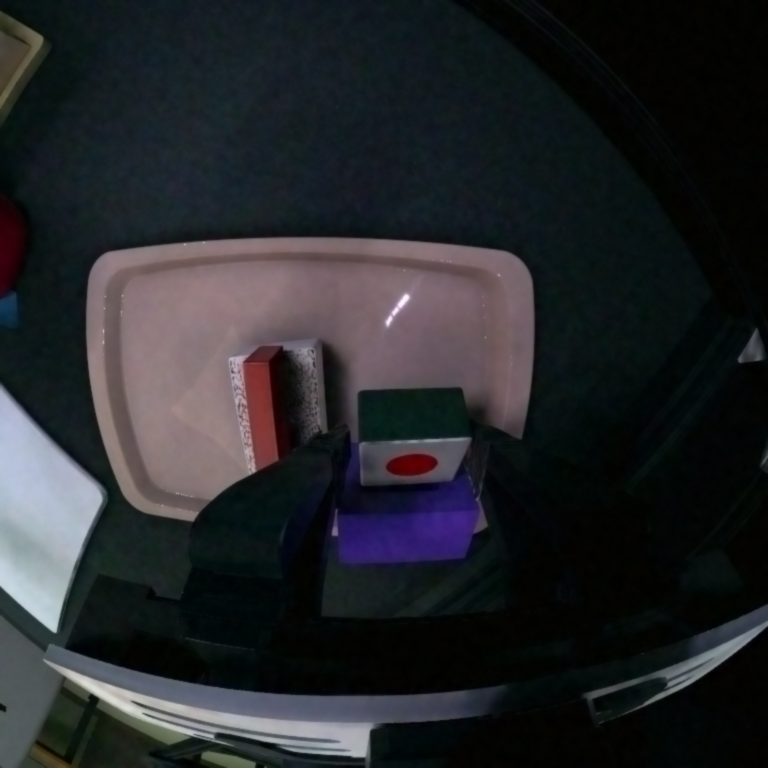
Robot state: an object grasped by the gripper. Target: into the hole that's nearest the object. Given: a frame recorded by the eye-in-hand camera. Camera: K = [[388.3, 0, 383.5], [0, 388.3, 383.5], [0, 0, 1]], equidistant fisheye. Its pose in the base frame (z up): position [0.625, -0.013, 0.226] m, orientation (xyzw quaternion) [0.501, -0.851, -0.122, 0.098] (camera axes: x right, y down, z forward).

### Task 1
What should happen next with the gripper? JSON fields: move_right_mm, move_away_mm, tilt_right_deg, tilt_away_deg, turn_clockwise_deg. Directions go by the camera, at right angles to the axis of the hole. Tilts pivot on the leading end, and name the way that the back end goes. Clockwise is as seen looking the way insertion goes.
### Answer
{"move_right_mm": 0.4, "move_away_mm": -0.3, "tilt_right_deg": -1, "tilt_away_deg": 22, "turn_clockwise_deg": 0}
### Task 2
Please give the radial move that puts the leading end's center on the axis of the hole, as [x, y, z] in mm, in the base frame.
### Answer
[-0.3, -0.3, 0.4]
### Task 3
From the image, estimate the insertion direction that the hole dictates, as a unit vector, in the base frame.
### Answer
[-0.84, 0.50, -0.21]
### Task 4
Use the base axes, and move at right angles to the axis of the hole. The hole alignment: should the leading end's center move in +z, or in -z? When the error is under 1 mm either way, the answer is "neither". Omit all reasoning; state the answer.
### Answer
neither
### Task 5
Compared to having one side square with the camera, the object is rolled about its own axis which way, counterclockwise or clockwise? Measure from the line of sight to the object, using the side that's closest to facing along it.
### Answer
counterclockwise
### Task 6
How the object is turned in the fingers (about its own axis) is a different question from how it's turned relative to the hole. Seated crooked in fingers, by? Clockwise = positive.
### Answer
-3°
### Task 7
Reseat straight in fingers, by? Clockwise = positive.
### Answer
+3°
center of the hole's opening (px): (405, 473)
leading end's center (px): (405, 462)
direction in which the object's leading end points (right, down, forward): [-0.01, 0.61, 0.79]
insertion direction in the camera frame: [-0.05, 0.87, 0.50]
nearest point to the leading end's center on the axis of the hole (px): (406, 462)
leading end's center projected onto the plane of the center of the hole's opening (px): (404, 472)
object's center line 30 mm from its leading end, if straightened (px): (412, 400)
